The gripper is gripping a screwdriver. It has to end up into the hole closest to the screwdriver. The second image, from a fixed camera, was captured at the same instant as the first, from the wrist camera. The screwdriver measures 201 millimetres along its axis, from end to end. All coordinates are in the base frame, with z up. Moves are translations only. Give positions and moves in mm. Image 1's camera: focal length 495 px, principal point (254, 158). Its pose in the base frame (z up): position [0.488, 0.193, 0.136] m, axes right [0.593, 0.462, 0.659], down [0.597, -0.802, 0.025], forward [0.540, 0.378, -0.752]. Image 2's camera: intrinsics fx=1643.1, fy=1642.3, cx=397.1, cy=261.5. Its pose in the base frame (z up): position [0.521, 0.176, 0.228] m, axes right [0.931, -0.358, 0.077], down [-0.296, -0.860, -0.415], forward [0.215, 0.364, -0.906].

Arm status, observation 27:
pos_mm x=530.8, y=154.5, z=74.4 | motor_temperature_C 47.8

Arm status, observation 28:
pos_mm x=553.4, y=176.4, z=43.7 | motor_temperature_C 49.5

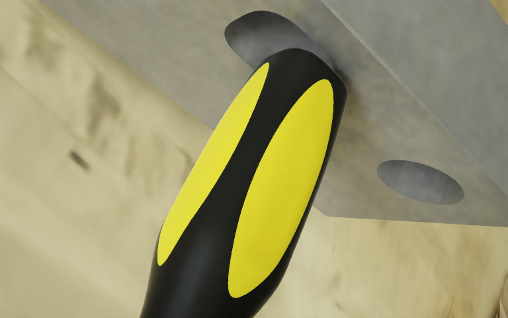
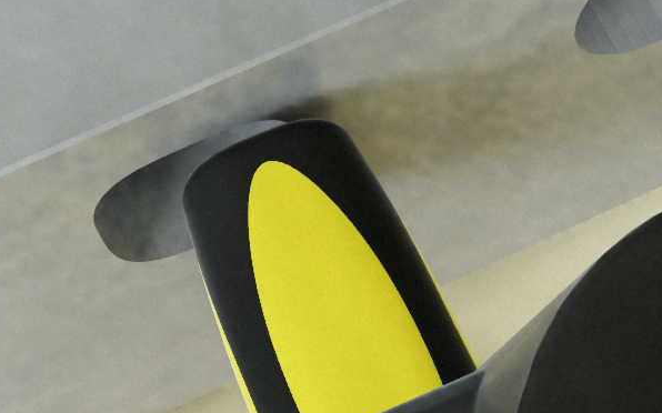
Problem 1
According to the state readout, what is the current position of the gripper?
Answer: x=553.4, y=176.4, z=43.7

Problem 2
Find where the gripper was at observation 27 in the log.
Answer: x=530.8, y=154.5, z=74.4

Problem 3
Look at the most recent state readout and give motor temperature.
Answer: 49.5 C

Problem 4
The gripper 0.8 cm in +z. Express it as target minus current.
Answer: x=0.0, y=0.0, z=8.0
